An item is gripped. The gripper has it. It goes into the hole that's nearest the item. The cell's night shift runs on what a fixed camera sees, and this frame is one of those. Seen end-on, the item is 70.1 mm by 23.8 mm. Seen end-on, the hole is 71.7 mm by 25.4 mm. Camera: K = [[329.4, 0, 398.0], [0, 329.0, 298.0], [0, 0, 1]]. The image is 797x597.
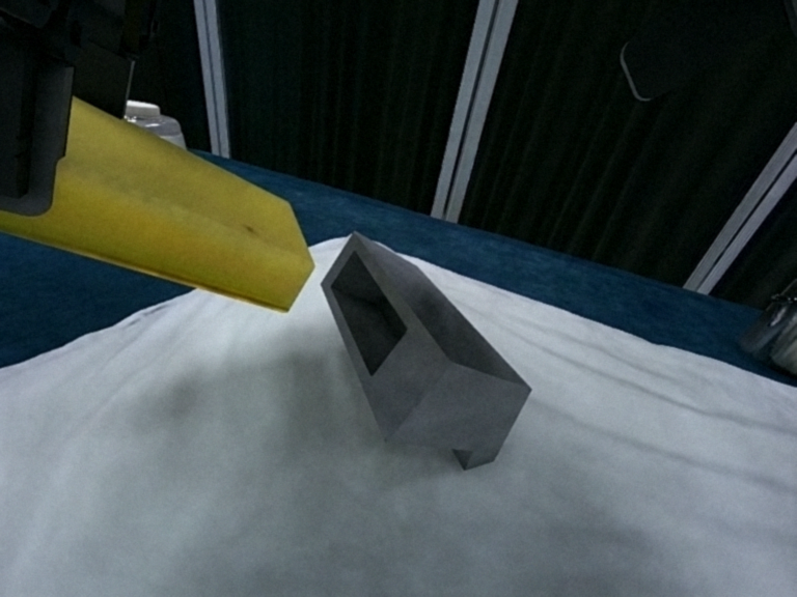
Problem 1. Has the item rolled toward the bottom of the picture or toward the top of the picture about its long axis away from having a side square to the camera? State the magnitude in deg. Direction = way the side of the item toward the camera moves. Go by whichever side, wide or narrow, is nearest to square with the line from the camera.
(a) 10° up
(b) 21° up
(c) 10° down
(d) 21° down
d
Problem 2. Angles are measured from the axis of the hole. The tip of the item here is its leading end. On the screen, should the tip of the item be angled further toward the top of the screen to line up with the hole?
No
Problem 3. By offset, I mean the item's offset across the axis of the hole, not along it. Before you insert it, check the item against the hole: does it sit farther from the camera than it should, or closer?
Farther
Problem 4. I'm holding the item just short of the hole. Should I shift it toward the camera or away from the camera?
I should shift it toward the camera.
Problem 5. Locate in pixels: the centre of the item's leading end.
(289, 250)
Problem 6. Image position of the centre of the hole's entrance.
(361, 304)
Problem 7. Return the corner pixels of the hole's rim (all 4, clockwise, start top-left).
(354, 249), (408, 329), (371, 377), (330, 286)
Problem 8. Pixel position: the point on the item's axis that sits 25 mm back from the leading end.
(232, 227)
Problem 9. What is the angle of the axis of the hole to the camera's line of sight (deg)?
58
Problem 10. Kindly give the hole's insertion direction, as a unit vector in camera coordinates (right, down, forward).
[0.73, 0.33, 0.60]
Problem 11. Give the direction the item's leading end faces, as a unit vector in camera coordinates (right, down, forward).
[0.73, 0.30, 0.61]
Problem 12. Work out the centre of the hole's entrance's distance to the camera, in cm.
15.6 cm
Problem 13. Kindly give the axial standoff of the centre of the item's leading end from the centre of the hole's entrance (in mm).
33.9
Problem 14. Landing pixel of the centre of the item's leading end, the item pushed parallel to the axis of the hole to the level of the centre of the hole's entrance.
(349, 277)
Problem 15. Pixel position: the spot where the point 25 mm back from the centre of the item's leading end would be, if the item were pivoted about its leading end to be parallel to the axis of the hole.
(233, 225)
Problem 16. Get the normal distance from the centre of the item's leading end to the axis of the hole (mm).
23.5
